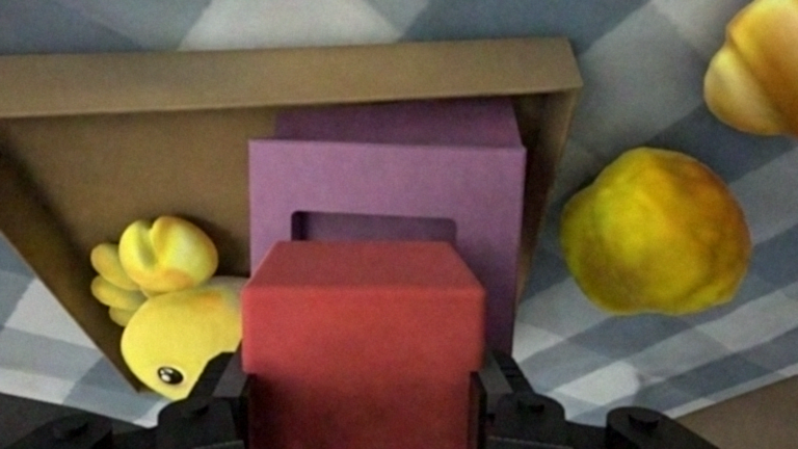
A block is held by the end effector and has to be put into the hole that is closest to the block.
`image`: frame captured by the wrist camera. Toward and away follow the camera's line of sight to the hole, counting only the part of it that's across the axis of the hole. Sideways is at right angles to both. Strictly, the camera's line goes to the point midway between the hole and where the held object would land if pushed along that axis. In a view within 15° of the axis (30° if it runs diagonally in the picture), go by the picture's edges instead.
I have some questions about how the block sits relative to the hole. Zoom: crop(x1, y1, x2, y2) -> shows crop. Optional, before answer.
crop(170, 119, 500, 449)
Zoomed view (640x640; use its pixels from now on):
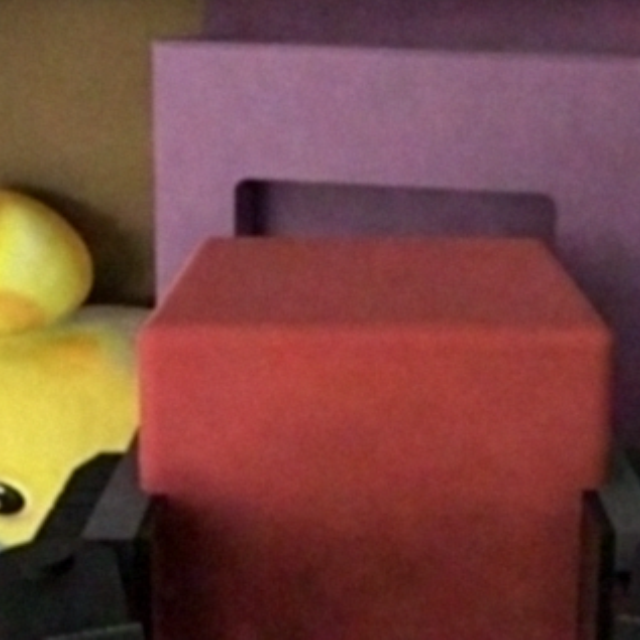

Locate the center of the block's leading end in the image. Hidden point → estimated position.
(371, 402)

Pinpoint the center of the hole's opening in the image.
(389, 344)

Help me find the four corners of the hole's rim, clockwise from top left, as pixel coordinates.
(233, 177), (557, 193), (542, 509), (235, 483)

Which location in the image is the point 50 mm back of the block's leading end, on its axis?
(375, 560)

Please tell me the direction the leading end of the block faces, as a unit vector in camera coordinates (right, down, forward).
[-0.07, -0.18, 0.98]

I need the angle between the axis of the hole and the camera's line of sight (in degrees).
20.2°

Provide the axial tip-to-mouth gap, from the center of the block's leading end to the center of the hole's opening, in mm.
15.6 mm

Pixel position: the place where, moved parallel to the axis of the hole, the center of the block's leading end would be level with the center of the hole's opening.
(390, 369)

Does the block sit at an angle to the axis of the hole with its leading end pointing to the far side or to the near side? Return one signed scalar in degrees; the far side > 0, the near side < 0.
6.3

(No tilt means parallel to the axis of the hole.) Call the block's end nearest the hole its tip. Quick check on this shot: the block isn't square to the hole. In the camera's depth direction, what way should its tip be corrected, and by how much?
Toward the camera, 6.3°

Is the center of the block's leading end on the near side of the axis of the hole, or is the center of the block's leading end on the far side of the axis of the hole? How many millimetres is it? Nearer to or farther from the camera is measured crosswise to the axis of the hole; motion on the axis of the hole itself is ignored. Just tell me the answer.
far side, 3.4 mm

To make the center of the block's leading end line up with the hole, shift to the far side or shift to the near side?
near side

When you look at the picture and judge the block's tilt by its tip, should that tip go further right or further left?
The tip should go further right.

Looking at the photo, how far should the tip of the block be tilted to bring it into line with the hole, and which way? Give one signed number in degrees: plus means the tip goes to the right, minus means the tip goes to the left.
9.8°
